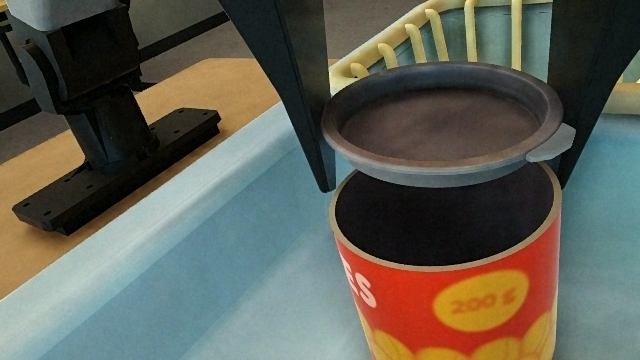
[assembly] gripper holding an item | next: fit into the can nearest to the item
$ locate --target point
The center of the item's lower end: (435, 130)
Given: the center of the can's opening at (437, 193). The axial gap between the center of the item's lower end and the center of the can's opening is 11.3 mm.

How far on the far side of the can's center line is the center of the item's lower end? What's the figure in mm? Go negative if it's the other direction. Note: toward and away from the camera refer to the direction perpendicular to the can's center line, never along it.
16.0

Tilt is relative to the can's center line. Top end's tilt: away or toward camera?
toward

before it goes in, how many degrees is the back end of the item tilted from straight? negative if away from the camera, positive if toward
+2°
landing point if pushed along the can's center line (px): (439, 163)
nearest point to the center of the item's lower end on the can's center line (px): (433, 159)
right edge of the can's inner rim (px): (551, 180)
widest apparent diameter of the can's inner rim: 220 px
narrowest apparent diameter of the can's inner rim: 123 px
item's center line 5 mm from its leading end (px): (435, 115)
